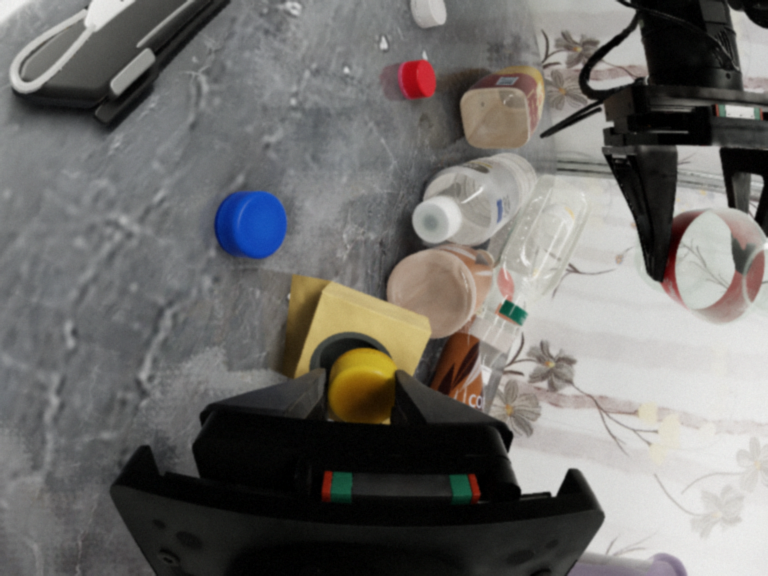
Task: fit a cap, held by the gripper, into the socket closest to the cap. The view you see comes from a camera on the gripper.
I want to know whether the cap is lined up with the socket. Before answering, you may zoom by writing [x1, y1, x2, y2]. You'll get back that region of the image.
[280, 270, 480, 470]
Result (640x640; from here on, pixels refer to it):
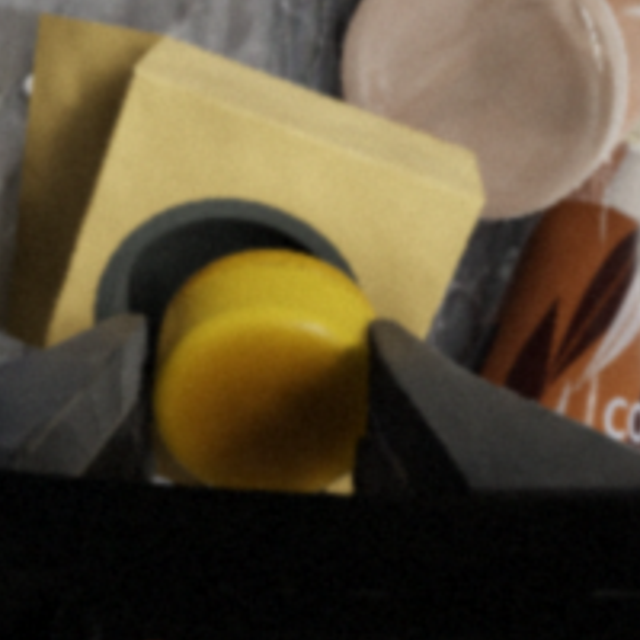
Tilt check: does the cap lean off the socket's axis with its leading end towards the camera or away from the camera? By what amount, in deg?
Towards, 6°
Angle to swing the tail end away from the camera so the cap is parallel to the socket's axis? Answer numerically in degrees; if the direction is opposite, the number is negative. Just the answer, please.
-6
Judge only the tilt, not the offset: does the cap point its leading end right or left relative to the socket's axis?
Left
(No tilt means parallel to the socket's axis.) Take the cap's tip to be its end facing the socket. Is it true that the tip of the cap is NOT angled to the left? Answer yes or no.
no
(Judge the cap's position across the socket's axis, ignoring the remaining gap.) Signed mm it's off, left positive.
-6.1 mm
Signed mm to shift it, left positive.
6.1 mm
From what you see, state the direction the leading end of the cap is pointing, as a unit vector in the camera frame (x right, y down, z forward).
[-0.03, -0.32, 0.95]
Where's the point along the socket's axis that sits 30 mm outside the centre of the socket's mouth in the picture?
(197, 432)
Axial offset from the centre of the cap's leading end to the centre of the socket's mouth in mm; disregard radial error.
3.1 mm
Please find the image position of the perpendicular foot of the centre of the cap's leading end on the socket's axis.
(226, 338)
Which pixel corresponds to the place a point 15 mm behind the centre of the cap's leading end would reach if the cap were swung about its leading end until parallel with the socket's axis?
(259, 395)
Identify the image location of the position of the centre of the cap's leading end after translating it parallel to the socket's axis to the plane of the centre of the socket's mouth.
(272, 337)
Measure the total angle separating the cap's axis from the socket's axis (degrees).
8°
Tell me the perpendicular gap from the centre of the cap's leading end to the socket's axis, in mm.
6.1 mm
